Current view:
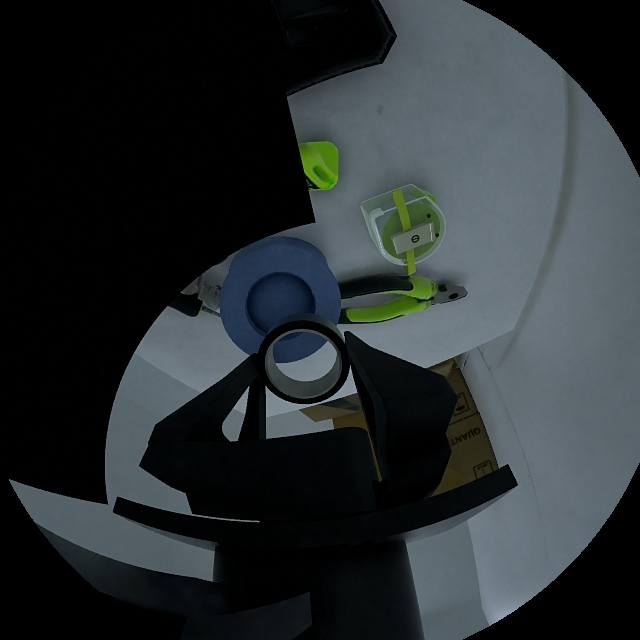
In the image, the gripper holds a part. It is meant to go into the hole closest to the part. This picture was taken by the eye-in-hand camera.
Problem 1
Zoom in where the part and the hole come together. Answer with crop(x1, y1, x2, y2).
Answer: crop(180, 230, 360, 410)
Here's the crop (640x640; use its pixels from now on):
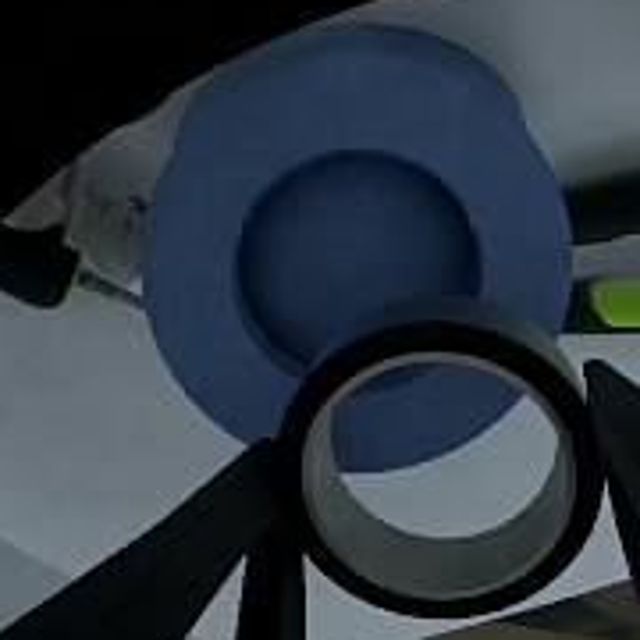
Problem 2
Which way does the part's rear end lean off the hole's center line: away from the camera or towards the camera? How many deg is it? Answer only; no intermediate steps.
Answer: towards, 4°
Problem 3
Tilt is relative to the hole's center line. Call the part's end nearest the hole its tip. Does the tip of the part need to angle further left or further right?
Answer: Further left
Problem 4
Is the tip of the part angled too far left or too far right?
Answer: Too far right
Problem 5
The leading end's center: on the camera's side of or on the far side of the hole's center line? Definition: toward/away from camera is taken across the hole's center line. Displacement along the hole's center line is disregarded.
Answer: far side
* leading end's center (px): (442, 438)
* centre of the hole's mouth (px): (357, 275)
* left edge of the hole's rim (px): (233, 298)
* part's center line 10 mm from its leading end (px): (440, 462)
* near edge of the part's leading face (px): (419, 294)
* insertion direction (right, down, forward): [-0.17, -0.29, 0.94]
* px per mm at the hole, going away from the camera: 4.8
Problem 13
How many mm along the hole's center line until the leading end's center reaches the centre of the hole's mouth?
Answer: Unclear from nearly end-on: about 23 to 42 mm. A side view would settle it.
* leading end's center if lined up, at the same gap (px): (360, 330)
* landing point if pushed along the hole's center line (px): (423, 365)
